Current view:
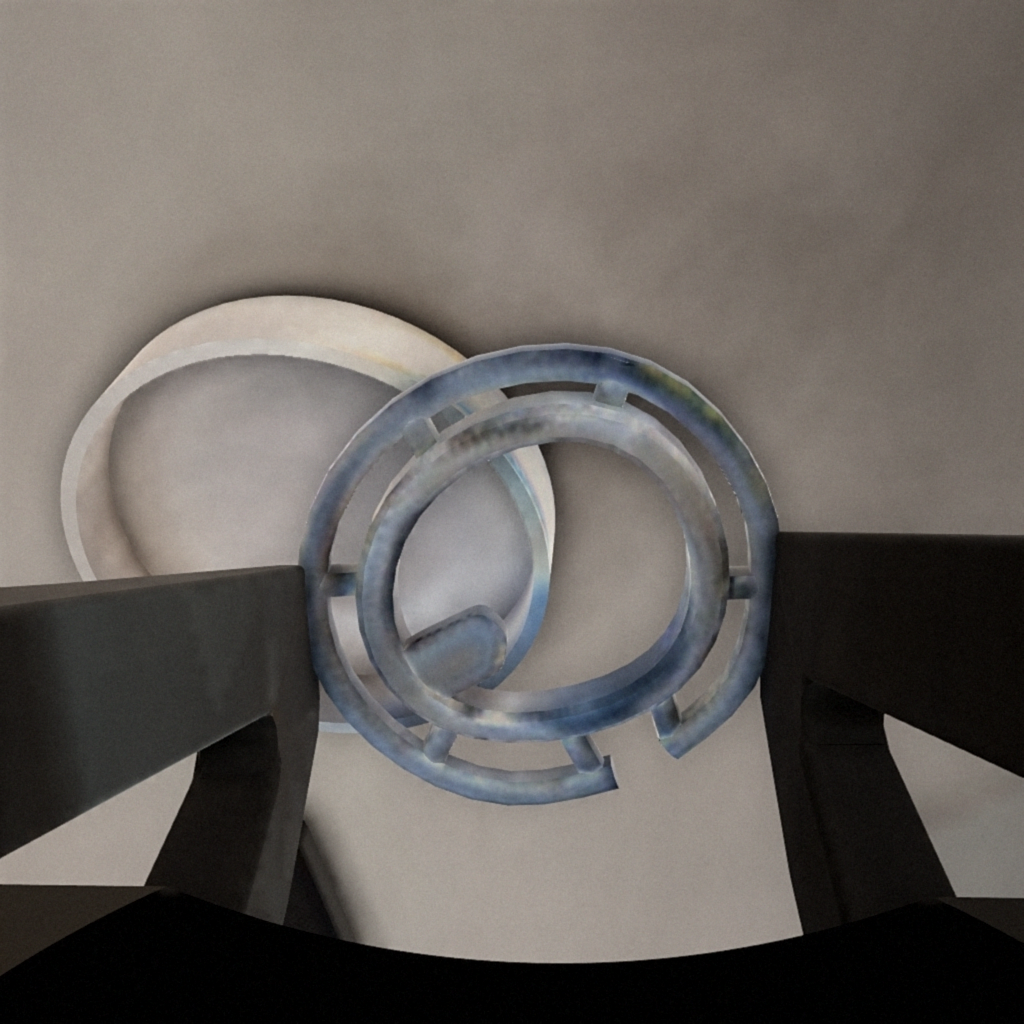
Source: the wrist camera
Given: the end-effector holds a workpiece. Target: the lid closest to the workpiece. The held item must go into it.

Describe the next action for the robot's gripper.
Tilt the workpiece's tail end 14.9° away from the camera, pivoting on its leading end. Move the workpiece 21.0 mm left and 16.4 mm away from the camera. Then guide it straight in.
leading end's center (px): [546, 584]
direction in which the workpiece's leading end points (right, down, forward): [0.03, -0.38, 0.92]
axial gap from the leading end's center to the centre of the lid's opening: 13.1 mm
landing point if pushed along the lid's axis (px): [561, 491]
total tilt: 14.9°
